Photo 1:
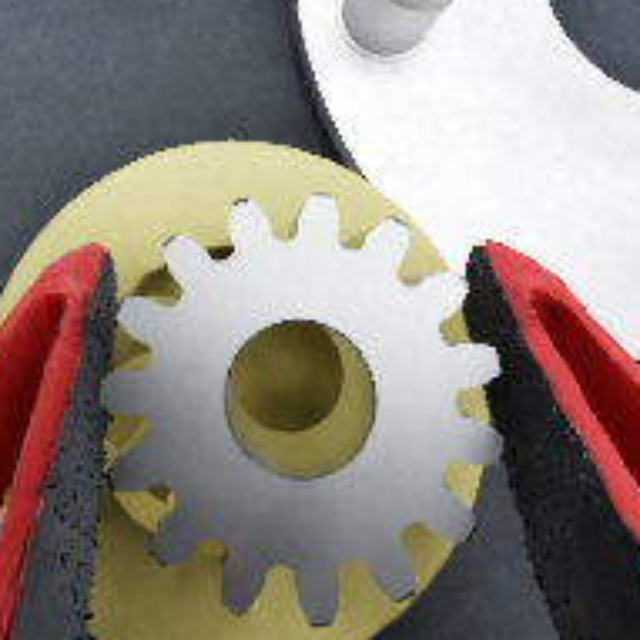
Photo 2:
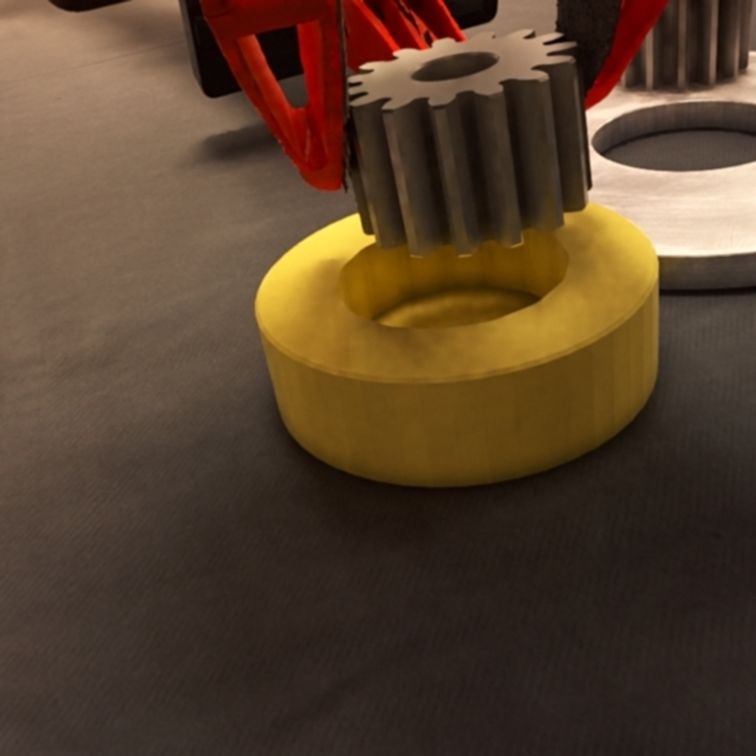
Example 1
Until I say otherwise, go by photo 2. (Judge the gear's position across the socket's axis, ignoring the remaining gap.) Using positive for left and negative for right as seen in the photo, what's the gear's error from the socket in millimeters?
-5.7 mm
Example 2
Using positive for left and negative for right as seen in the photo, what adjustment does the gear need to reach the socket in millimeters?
+5.7 mm
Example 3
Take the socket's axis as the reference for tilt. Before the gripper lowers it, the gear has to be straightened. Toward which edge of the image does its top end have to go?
Right
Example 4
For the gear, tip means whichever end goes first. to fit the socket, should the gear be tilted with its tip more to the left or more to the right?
left
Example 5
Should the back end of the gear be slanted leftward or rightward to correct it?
It should be slanted rightward.
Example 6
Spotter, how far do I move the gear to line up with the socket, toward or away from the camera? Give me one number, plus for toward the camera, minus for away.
+5.6 mm
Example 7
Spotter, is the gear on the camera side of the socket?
No
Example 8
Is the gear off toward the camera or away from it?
away
